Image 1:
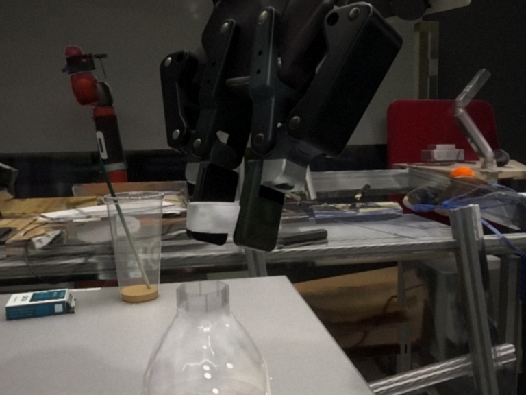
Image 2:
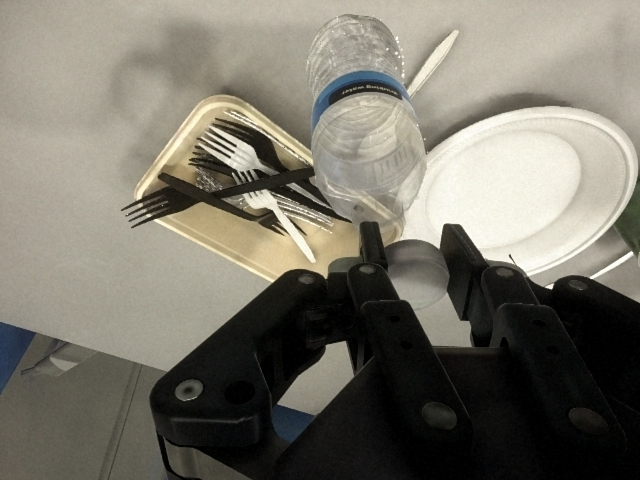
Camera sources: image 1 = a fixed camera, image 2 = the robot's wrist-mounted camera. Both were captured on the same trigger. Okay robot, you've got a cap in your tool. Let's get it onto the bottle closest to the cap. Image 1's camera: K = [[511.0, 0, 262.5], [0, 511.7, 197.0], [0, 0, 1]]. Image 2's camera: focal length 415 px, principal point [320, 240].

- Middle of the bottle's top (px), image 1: [202, 286]
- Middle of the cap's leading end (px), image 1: [219, 229]
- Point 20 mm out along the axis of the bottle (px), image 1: [200, 244]
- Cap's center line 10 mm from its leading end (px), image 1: [220, 207]
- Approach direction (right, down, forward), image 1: [0.02, 0.99, 0.12]
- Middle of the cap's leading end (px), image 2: [407, 265]
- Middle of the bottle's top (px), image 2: [379, 228]
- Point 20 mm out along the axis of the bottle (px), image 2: [384, 260]
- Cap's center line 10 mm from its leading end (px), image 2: [411, 283]
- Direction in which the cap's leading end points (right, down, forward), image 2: [0.01, -0.64, 0.77]
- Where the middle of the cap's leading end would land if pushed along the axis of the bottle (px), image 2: [397, 220]
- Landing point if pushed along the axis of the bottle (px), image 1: [221, 287]

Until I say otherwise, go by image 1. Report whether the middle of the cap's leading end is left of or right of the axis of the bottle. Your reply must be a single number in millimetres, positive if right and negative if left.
8.6

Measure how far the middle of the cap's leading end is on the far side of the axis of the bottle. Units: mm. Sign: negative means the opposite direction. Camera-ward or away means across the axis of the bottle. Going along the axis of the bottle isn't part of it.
-3.0

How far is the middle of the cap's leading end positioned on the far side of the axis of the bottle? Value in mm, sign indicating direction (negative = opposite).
-3.0

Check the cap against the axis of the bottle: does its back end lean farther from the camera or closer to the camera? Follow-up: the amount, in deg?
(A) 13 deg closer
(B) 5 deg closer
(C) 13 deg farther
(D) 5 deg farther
D

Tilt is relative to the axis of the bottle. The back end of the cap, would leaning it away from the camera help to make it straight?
No

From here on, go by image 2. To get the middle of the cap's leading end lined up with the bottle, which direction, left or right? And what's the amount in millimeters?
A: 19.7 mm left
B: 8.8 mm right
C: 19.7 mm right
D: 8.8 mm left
D
